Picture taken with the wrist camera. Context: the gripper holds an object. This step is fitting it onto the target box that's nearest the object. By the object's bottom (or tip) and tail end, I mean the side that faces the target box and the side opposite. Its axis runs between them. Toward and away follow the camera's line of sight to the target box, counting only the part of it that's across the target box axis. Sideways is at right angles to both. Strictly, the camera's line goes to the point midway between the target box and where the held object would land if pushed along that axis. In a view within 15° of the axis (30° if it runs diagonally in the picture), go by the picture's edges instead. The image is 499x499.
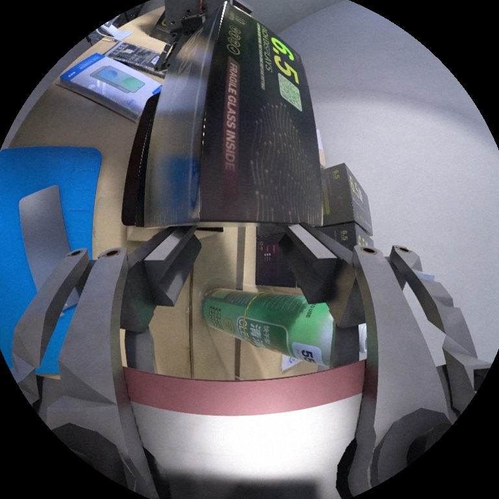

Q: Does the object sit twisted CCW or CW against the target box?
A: It sits twisted 5° CCW.

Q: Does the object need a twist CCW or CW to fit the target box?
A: It needs a 5° twist CW.

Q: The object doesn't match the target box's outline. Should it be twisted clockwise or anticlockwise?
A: clockwise

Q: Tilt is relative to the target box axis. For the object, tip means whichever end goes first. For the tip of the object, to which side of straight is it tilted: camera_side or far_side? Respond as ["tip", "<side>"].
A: ["tip", "far_side"]

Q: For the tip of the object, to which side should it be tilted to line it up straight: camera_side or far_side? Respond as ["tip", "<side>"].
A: ["tip", "camera_side"]

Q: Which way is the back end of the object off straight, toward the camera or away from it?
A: Toward the camera, by 7°.
